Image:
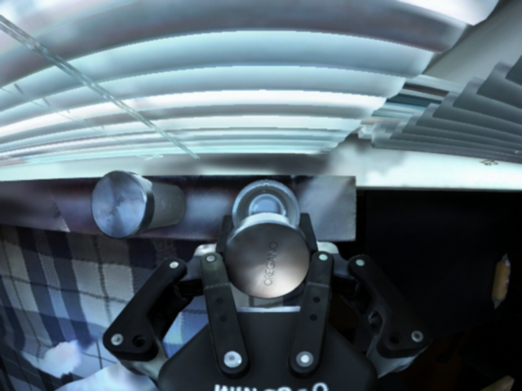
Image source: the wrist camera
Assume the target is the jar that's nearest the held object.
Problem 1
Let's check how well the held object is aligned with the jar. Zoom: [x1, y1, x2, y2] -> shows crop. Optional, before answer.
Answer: [80, 110, 330, 360]
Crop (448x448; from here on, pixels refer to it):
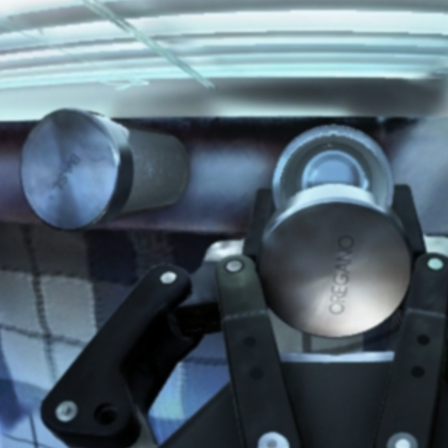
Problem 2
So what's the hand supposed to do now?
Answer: Tilt the held object's rear end 14 degrees toward the top of the picture, pivoting on its leading end. Move the held object 19 mm toward the top of the picture. Then guide it straight on.
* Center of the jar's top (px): (333, 188)
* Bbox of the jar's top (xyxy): [272, 127, 394, 248]
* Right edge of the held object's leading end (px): (407, 252)
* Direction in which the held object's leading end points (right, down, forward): [0.00, -0.21, 0.98]
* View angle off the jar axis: 3 degrees
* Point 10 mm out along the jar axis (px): (333, 190)
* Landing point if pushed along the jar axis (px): (334, 249)
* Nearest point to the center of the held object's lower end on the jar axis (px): (333, 189)
